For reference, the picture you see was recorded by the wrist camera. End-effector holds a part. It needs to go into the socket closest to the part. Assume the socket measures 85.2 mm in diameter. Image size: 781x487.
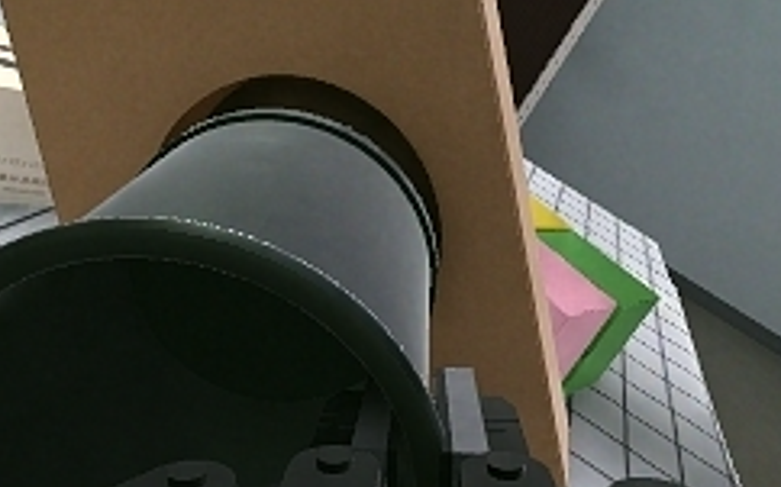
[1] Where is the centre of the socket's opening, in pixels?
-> [287, 231]
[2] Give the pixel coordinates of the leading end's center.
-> [277, 264]
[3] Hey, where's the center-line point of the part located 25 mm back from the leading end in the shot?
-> [258, 305]
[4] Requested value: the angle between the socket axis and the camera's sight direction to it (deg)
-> 25
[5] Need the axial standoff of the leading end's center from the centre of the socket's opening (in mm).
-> 12
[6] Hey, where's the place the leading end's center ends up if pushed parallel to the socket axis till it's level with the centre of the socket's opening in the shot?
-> [293, 250]
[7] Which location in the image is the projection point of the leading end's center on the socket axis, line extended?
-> [271, 244]
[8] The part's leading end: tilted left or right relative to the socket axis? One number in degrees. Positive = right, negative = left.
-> -9
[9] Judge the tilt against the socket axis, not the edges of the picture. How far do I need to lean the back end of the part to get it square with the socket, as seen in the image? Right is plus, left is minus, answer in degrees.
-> -9°
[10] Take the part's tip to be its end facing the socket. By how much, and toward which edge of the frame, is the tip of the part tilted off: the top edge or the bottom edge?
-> 4° toward the top edge
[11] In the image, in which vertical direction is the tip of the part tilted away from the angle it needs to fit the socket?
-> Up
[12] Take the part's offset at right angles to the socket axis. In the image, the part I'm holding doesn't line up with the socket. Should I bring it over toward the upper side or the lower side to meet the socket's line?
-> upper
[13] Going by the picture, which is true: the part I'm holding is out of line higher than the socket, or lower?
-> lower
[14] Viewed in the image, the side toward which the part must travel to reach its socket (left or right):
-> Left
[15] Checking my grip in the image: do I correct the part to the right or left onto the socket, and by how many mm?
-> Left, 1 mm
